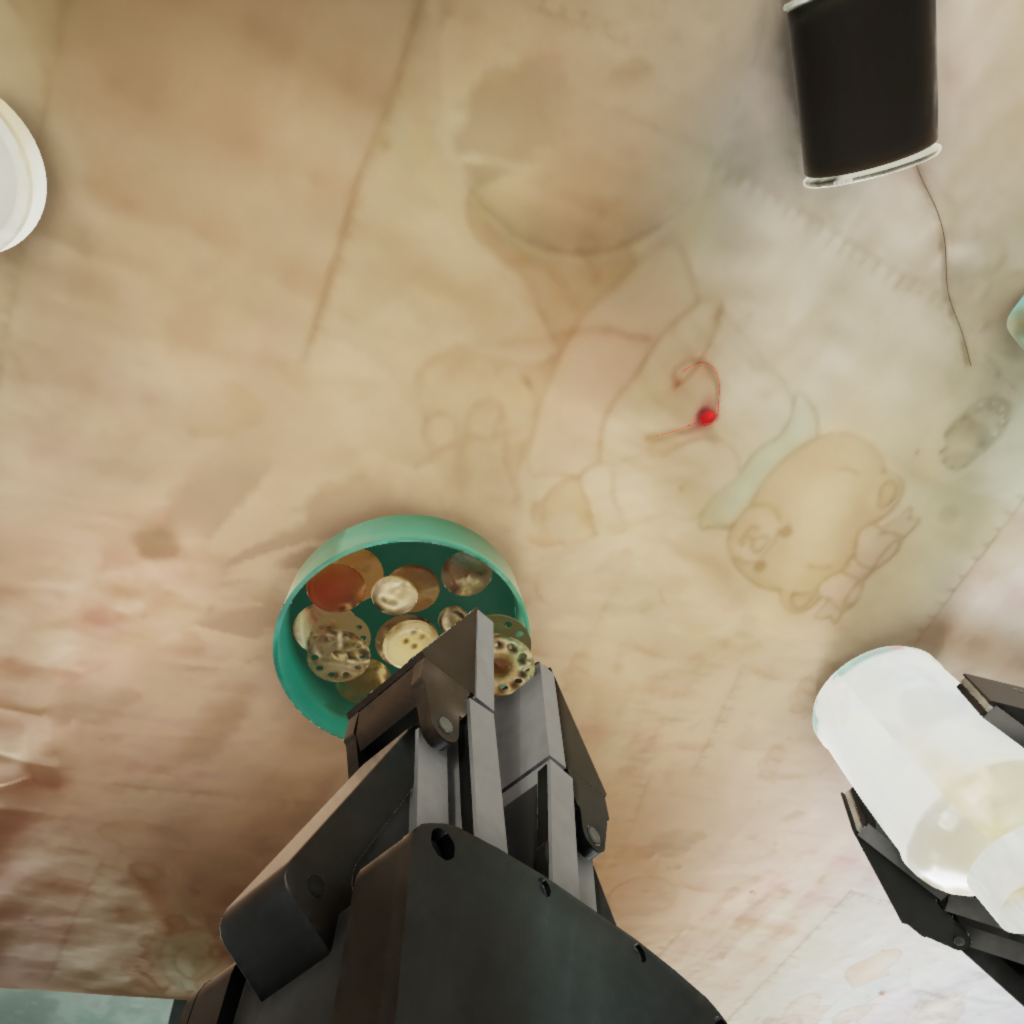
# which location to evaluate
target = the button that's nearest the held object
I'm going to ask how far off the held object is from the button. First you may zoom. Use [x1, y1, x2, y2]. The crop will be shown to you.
[400, 540, 580, 720]
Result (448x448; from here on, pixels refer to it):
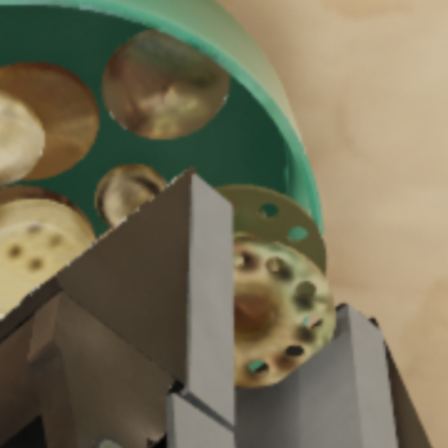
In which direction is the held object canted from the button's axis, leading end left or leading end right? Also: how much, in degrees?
7° right
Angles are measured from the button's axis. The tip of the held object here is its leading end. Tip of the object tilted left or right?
Right
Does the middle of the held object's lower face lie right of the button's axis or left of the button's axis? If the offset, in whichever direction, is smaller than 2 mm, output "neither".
Right
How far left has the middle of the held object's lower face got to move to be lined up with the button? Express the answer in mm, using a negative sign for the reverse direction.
5
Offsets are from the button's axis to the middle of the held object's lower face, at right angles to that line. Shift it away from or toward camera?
Toward
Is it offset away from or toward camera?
Away
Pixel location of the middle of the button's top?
(166, 87)
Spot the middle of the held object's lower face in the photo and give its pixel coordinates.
(241, 256)
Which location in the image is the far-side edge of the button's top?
(178, 141)
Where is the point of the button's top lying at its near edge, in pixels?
(154, 32)
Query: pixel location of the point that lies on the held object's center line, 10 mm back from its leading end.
(242, 309)
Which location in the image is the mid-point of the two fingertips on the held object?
(206, 327)
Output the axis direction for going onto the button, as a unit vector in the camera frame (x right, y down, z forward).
[-0.16, -0.43, 0.89]
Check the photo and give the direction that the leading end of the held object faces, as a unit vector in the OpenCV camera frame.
[-0.03, -0.44, 0.90]
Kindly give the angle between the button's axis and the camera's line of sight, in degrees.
31
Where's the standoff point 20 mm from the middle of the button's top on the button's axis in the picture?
(182, 166)
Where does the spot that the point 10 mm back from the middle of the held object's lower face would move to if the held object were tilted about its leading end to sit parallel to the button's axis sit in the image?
(253, 308)
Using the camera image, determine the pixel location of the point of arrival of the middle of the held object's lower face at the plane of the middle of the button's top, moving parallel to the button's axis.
(200, 86)
